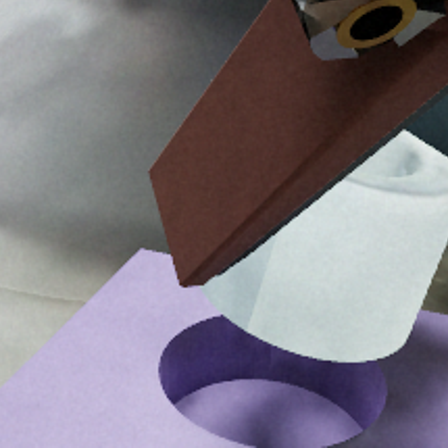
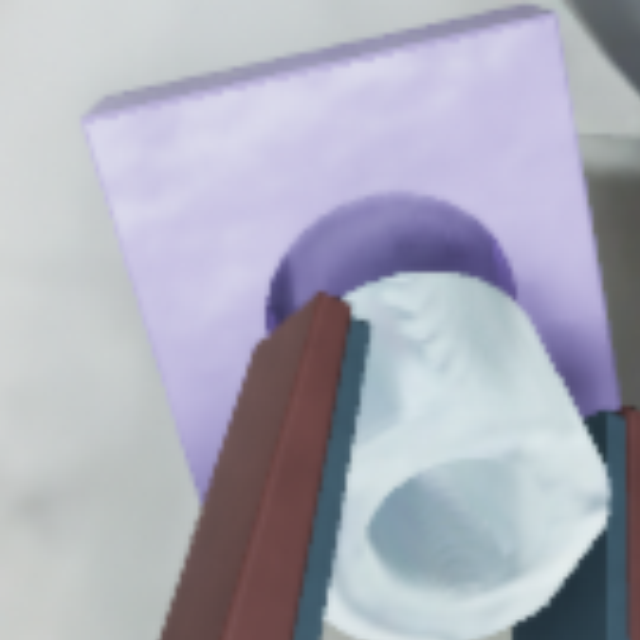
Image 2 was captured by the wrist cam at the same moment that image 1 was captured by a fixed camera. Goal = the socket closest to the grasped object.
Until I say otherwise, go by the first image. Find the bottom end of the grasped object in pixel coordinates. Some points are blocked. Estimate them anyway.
[301, 288]
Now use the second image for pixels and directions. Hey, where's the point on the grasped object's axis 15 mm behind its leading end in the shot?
[436, 459]
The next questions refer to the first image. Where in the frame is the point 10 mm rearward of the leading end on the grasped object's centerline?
[318, 238]
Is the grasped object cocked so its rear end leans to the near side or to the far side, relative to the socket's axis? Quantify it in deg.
1 degree to the near side
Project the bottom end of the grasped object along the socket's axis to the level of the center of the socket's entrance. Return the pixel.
[292, 375]
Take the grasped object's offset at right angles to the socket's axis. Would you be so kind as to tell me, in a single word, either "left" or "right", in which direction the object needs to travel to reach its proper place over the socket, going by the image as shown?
left
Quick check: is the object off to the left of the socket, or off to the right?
It's off to the right.
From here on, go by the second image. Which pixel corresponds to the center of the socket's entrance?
[394, 315]
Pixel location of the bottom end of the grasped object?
[415, 386]
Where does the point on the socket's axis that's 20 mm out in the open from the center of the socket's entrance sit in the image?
[410, 371]
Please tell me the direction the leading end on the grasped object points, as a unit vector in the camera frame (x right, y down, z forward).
[-0.23, -0.41, 0.88]
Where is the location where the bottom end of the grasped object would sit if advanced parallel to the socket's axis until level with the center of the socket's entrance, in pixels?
[400, 335]
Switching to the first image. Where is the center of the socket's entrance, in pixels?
[271, 371]
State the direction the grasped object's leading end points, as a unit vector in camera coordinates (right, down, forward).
[-0.24, 0.90, 0.37]
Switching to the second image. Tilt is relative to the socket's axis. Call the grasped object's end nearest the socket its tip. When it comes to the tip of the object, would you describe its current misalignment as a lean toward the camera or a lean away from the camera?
Toward
